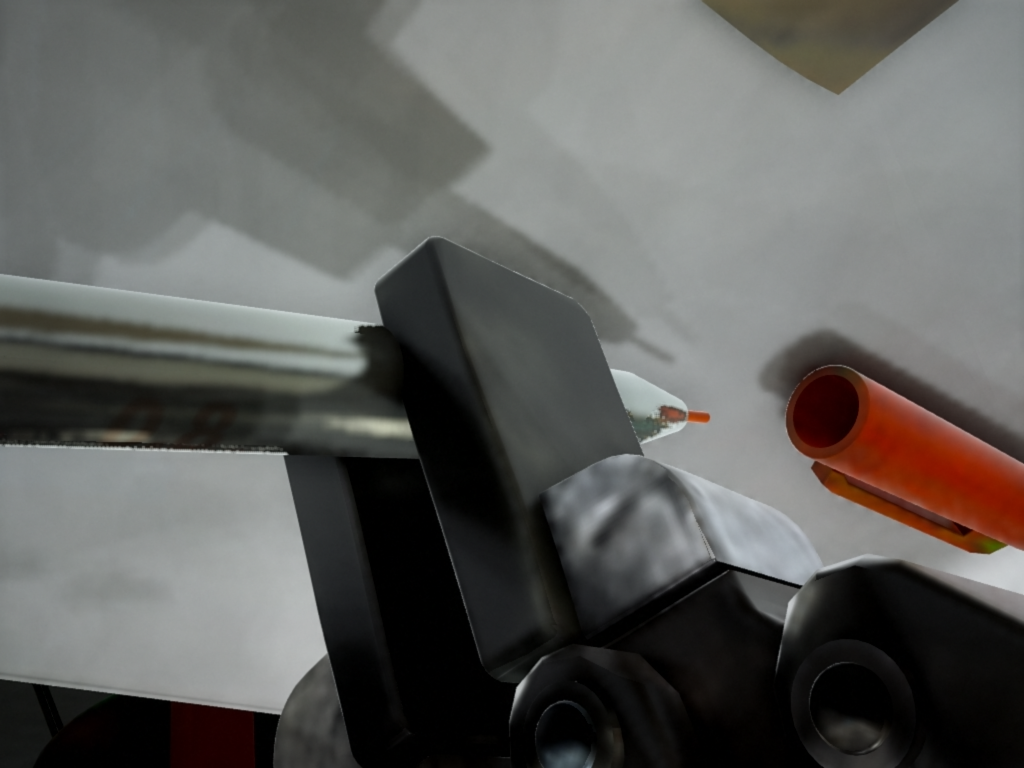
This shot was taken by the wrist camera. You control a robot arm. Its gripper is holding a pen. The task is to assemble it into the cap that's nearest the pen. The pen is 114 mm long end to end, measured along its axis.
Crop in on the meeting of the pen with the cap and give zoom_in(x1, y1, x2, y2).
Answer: zoom_in(570, 260, 910, 600)
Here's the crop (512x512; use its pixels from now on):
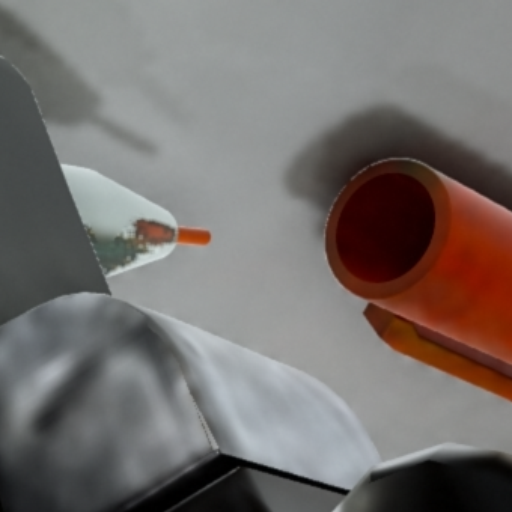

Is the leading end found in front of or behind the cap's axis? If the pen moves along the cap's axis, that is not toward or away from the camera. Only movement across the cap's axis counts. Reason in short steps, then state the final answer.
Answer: Leading end at [203, 237], cap at [384, 227]
Gap along the axis ≈ 14.9 mm
Pushed straight in, it lands at [311, 284]
Its miss has a component of 40.6 px away from the viewer
Scale that way ≈ 9.55 px/mm
Offset = 40.6 / 9.55 = 4.3 mm
Answer: behind

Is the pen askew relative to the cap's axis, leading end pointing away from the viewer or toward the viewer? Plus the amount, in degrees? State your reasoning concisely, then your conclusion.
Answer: Leading end at [203, 237]
10 mm back along its center line: [142, 232]
If it were straight, that would be at [122, 201]
The difference has a component of 26.1 px toward the viewer
At about 9.38 px/mm, that's 26.1 / 9.38 = 2.8 mm
Its rear end leans asin(2.8 / 10) = 16° that way, so its leading end points away from the viewer
Answer: 16° away

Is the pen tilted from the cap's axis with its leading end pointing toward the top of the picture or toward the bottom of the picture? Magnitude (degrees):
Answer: 8° up

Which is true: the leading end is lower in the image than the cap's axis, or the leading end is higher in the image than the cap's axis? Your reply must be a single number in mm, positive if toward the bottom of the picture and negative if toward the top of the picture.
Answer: 7.0

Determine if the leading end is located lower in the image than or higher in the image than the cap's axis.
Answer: lower
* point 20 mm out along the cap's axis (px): [238, 155]
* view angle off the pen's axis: 27°
